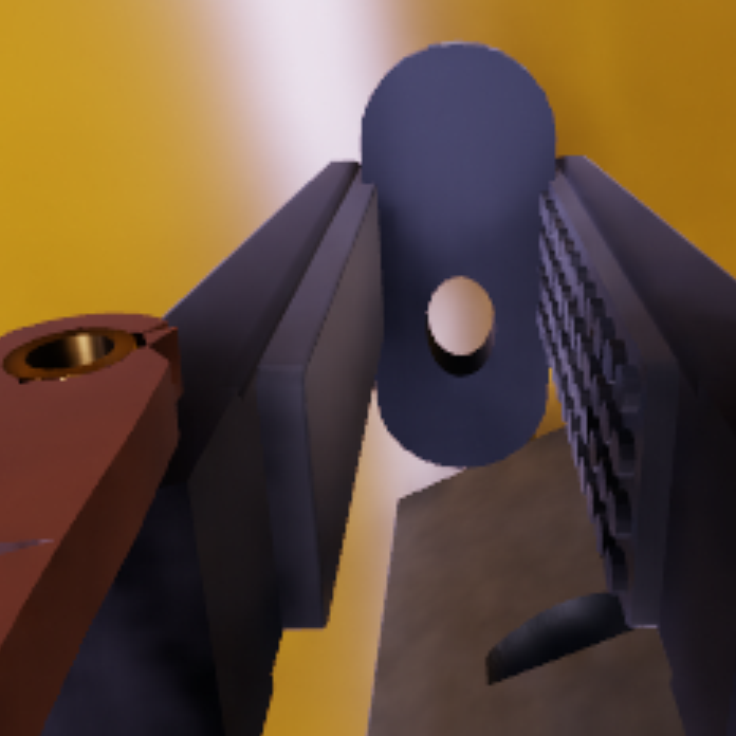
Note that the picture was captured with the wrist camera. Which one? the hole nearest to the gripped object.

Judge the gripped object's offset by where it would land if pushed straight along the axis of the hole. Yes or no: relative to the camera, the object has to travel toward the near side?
No

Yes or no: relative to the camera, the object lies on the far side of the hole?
No

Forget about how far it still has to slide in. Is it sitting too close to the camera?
Yes

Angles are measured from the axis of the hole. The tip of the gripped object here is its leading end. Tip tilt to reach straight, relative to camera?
10.3° toward the camera.

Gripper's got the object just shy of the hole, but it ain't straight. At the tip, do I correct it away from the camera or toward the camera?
Toward

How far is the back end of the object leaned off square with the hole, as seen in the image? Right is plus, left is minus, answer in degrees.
24.8°

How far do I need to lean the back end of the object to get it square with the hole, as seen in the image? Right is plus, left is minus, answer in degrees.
-24.8°

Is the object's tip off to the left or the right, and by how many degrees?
The left, 24.8°
